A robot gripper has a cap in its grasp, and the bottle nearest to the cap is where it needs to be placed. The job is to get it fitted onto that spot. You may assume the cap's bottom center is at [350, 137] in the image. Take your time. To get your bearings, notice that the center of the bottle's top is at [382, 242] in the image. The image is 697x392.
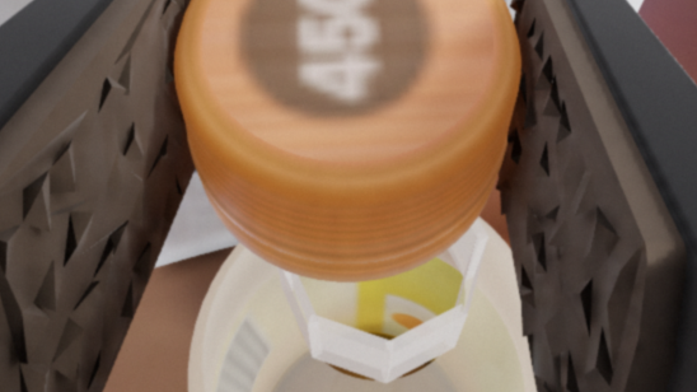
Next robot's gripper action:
Shift the cap 4 mm right and 4 mm to the near side. Then slide it straight on.
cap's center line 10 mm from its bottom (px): [349, 86]
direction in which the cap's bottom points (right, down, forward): [-0.04, 0.57, 0.82]
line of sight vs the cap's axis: 29 deg
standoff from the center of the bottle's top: 20 mm
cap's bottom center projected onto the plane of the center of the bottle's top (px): [350, 212]
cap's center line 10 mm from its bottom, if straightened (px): [349, 87]
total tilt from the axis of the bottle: 1 deg
